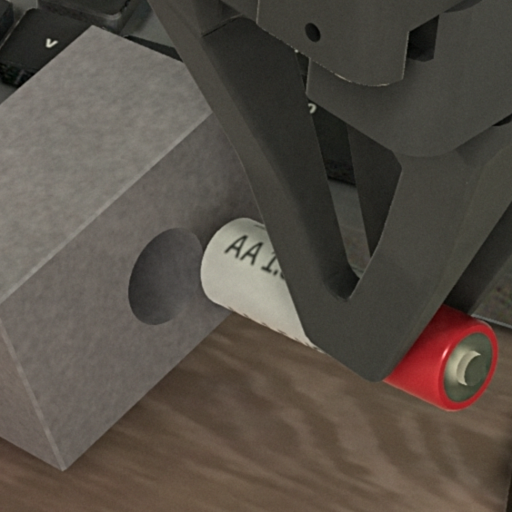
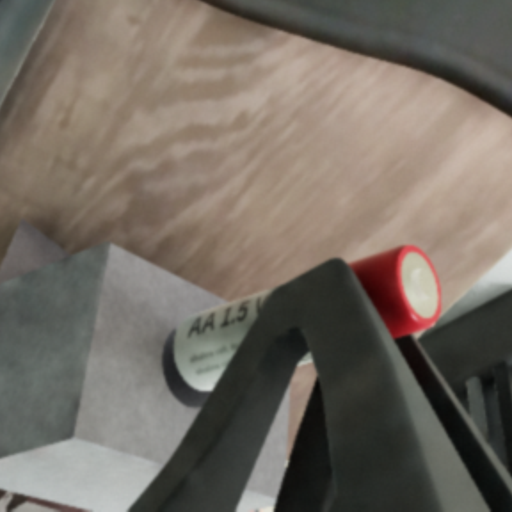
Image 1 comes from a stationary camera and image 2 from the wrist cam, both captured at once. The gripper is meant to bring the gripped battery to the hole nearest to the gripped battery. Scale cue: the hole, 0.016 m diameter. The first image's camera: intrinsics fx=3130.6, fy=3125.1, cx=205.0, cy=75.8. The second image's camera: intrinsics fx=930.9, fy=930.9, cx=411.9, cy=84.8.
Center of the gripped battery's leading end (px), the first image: [230, 259]
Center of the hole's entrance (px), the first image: [166, 276]
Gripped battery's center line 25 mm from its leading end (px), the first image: [348, 313]
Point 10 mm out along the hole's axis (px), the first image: [210, 298]
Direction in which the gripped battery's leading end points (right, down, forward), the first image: [-0.70, -0.28, 0.66]
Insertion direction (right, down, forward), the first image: [-0.69, -0.29, 0.66]
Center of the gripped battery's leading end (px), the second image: [199, 352]
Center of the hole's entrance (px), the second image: [192, 365]
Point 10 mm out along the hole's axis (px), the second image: [231, 353]
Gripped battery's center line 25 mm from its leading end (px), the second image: [305, 320]
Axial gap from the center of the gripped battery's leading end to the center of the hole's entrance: 8.4 mm
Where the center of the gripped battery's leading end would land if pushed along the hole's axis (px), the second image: [166, 363]
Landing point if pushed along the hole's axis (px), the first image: [192, 241]
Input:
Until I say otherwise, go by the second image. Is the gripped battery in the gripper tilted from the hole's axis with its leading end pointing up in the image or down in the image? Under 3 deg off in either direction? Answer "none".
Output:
none
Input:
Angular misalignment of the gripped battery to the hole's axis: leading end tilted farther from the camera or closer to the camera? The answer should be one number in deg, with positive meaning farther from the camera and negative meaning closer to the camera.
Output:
0.5
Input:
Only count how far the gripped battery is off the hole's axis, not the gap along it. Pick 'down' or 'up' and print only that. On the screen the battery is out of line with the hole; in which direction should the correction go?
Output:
down
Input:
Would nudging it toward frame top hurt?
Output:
Yes
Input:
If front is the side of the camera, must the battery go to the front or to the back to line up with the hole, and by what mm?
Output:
To the back, 6.7 mm.
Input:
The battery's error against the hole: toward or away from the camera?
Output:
Toward
